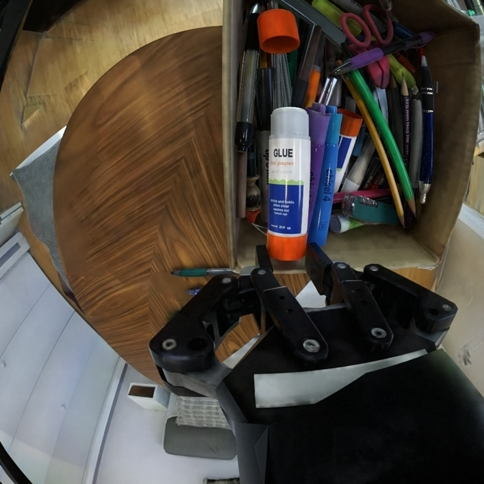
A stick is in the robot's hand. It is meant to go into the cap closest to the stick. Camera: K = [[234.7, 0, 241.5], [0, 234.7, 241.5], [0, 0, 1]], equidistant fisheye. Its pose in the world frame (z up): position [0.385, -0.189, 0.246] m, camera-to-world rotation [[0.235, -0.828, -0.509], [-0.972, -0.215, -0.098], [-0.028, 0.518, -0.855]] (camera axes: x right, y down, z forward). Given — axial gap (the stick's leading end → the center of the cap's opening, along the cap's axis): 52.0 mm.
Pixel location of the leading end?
[289, 111]
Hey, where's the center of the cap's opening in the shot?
[280, 45]
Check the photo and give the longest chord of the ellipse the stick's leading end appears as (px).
35
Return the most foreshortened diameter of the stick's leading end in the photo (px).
9
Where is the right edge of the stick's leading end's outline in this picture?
[306, 111]
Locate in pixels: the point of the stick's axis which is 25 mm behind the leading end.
[290, 148]
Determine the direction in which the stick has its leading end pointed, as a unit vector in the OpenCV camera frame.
[-0.02, -0.96, -0.28]
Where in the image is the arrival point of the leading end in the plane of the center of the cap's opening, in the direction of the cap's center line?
[280, 45]
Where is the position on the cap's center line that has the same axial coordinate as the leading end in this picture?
[289, 111]
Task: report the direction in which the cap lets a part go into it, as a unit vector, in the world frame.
[0.91, 0.31, -0.28]
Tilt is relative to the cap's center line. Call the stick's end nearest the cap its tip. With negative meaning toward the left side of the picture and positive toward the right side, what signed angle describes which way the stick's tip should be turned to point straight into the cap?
-4°
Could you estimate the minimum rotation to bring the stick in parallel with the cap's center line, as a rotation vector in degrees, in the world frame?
[1, 2, 4]
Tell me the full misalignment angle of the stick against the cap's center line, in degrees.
4
